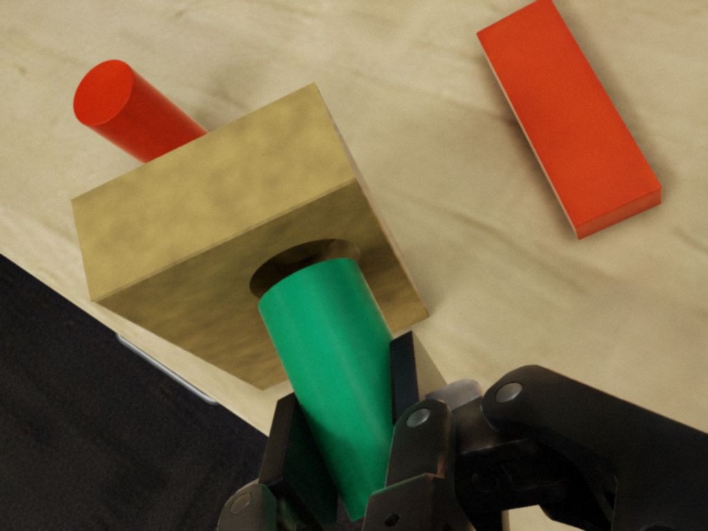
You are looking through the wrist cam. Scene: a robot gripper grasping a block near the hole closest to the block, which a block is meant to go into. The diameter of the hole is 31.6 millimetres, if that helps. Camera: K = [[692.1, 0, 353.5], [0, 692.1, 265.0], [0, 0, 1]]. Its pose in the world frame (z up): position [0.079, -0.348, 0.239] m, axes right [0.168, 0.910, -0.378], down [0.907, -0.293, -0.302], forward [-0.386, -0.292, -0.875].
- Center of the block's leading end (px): [307, 285]
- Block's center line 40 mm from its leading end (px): [371, 421]
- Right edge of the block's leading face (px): [356, 263]
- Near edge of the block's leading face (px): [302, 268]
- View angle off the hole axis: 63 deg
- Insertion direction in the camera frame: [-0.33, -0.84, 0.43]
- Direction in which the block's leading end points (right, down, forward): [-0.42, -0.85, 0.32]
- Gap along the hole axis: 4.1 mm
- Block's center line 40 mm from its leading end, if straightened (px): [357, 423]
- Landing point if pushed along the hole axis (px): [303, 273]

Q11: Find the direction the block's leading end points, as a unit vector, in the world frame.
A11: [-0.96, -0.23, 0.14]

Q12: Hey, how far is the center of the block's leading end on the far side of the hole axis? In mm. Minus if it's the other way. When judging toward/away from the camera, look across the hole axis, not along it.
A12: 0.2

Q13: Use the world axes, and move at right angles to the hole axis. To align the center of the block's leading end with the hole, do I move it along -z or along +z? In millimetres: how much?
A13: -z, 0.1 mm

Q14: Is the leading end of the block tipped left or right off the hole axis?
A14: Left

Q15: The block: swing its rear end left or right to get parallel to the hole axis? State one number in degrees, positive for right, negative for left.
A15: -5

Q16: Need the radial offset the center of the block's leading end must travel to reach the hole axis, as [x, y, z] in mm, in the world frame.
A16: [-0.1, 0.7, -0.1]

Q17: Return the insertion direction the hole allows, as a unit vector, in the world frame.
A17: [-0.98, -0.19, 0.00]

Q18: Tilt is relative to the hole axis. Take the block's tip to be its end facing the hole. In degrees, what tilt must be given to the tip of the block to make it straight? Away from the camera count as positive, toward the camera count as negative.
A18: +7°

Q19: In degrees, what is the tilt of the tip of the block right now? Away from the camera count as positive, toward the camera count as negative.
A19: -7°
